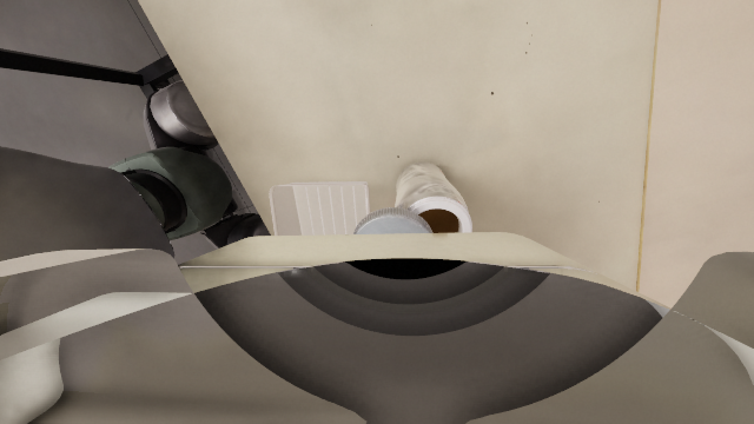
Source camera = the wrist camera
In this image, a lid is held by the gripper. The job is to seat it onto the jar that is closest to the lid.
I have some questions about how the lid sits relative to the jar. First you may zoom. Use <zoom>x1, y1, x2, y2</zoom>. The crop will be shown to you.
<zoom>270, 110, 520, 360</zoom>
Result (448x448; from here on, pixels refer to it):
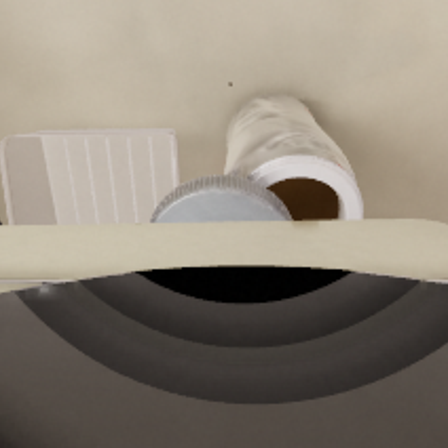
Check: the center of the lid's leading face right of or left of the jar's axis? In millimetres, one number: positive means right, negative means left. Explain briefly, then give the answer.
Leading end at (221, 240), jar at (296, 222)
Gap along the axis ≈ 3.5 mm
Pushed straight on, it lands at (221, 235)
Its miss has a component of 76.0 px left
Scale that way ≈ 2.9 px/mm
Offset = 76.0 / 2.9 = 26.2 mm
Final answer: -26.2
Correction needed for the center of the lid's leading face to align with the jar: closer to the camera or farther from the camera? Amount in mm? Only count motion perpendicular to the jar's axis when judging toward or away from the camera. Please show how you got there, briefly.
Leading end at (221, 240), jar at (296, 222)
Gap along the axis ≈ 3.5 mm
Pushed straight on, it lands at (221, 235)
Its miss has a component of 6.3 px farther from the camera
Scale that way ≈ 2.51 px/mm
Offset = 6.3 / 2.51 = 2.5 mm
Final answer: 2.5 mm closer
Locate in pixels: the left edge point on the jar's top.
(232, 228)
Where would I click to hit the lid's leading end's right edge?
(295, 234)
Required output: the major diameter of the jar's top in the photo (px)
131
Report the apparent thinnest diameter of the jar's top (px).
112
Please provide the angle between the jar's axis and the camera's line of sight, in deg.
29
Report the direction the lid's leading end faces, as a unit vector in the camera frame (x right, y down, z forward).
[0.09, -0.43, 0.90]
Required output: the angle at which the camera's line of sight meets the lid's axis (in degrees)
33
